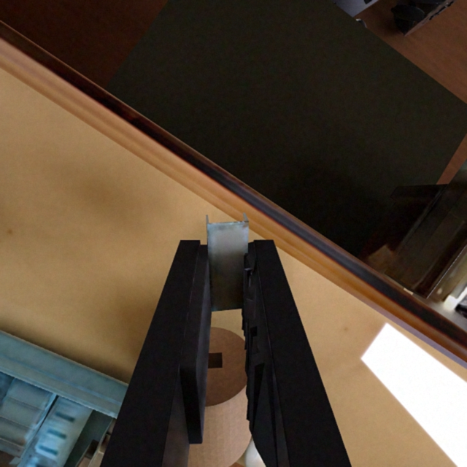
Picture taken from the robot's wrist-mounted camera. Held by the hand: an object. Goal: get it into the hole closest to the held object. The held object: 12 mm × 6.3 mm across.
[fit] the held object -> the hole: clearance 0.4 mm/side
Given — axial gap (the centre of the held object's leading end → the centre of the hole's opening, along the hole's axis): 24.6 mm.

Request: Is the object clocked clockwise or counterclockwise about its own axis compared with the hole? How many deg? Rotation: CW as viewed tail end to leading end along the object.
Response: Counterclockwise, 4°

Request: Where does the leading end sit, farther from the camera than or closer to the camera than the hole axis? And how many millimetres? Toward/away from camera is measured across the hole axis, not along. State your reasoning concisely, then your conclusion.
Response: Leading end at [227, 303], hole at [205, 360]
Gap along the axis ≈ 24.6 mm
Pushed straight in, it lands at [228, 355]
Its miss has a component of 3.5 px farther from the camera
Scale that way ≈ 2.11 px/mm
Offset = 3.5 / 2.11 = 1.7 mm
Answer: Farther, 1.7 mm

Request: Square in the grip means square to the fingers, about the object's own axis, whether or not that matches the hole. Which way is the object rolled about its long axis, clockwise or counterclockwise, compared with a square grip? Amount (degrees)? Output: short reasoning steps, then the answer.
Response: Across its leading end, its midline runs from [210, 305] to [244, 302]
Square in the fingers, that would run from [210, 303] to [244, 303]
So it's rolled about 7° counterclockwise
Answer: Counterclockwise, 7°

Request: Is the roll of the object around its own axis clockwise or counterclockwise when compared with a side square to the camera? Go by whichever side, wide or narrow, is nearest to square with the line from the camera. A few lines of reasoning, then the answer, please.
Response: Across its leading end, its midline runs from [210, 305] to [244, 302]
Square to the camera, that would run from [210, 303] to [244, 303]
So it's rolled about 7° counterclockwise
Answer: Counterclockwise

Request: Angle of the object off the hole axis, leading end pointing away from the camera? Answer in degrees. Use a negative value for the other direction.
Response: +4

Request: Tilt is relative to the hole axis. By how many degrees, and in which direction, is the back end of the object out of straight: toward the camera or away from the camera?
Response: 4°, toward the camera

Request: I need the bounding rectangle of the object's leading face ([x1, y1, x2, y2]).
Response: [209, 296, 246, 311]

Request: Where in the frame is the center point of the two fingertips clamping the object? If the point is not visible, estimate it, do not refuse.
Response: [227, 276]

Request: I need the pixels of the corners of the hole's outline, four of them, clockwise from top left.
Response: [189, 354], [222, 352], [222, 367], [187, 369]

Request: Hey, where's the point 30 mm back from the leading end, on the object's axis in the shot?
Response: [226, 227]

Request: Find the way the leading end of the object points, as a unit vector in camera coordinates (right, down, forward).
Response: [0.00, 0.88, 0.48]

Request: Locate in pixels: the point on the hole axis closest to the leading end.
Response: [202, 308]
